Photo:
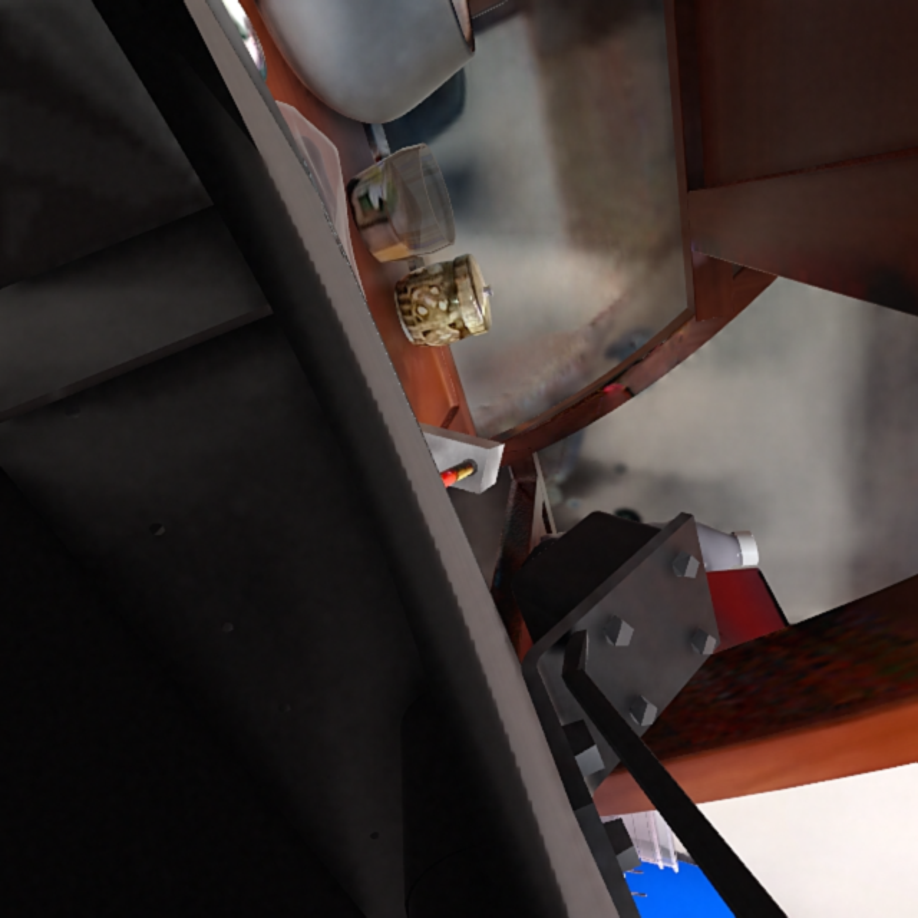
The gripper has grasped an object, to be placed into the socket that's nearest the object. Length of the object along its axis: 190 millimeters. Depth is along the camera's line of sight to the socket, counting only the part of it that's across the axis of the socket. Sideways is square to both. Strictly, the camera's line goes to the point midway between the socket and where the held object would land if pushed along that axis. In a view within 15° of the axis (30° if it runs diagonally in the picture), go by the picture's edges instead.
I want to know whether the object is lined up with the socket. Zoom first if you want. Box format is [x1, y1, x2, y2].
[380, 410, 530, 560]
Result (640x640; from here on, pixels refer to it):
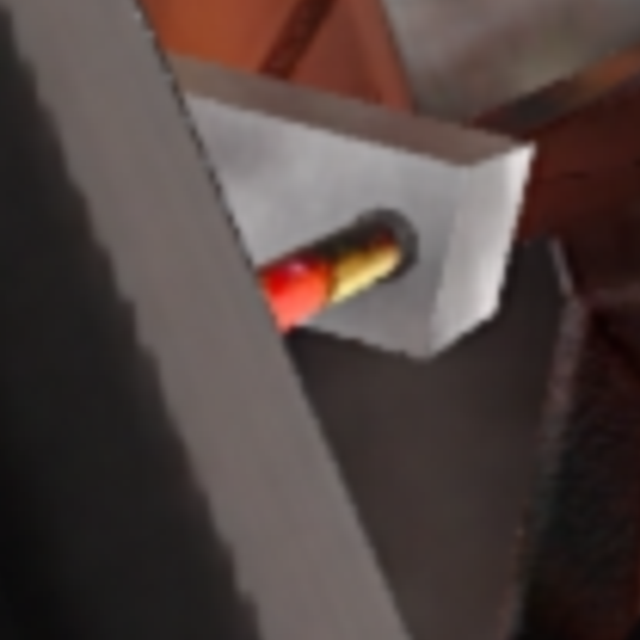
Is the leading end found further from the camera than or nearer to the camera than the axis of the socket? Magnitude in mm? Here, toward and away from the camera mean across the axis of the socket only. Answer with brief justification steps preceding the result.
Leading end at [376, 244], socket at [382, 244]
Gap along the axis ≈ 15.7 mm
Pushed straight in, it lands at [411, 228]
Its miss has a component of 32.9 px nearer to the camera
Scale that way ≈ 7.63 px/mm
Offset = 32.9 / 7.63 = 4.3 mm
So: 4.3 mm nearer
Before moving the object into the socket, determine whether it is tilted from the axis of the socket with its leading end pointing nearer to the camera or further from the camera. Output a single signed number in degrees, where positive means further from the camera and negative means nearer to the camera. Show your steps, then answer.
Leading end at [376, 244]
20 mm back along its center line: [302, 281]
If it were straight, that would be at [324, 267]
The difference has a component of 26.7 px further from the camera
At about 8.76 px/mm, that's 26.7 / 8.76 = 3.0 mm
Its back end leans asin(3.0 / 20) = 9° that way, so its leading end points nearer to the camera
So: -9
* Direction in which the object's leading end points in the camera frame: [0.42, -0.19, 0.89]
